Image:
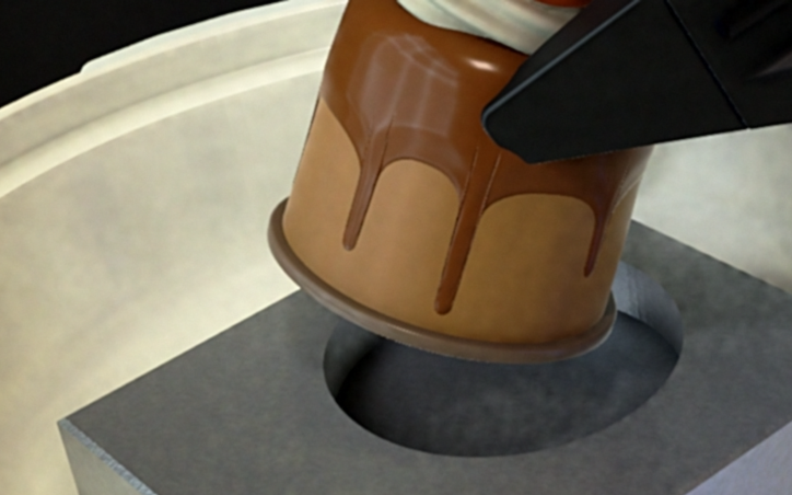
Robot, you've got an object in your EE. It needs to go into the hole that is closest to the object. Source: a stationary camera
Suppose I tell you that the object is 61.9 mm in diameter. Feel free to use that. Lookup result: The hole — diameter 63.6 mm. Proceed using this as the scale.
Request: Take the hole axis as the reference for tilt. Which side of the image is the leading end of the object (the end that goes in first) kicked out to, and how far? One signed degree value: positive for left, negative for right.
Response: 22°
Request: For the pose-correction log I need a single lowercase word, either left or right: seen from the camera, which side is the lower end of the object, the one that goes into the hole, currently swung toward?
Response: left
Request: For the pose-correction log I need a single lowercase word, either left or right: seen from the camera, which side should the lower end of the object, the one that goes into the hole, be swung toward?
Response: right
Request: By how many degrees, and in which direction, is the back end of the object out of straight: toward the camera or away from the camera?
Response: 7°, away from the camera
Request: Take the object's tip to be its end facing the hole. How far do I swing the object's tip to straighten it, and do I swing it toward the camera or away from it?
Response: 7°, away from the camera
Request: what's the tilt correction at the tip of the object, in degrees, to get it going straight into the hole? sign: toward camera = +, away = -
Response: -7°
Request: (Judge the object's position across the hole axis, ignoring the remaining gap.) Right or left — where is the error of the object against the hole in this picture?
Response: Left
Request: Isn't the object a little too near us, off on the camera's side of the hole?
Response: No
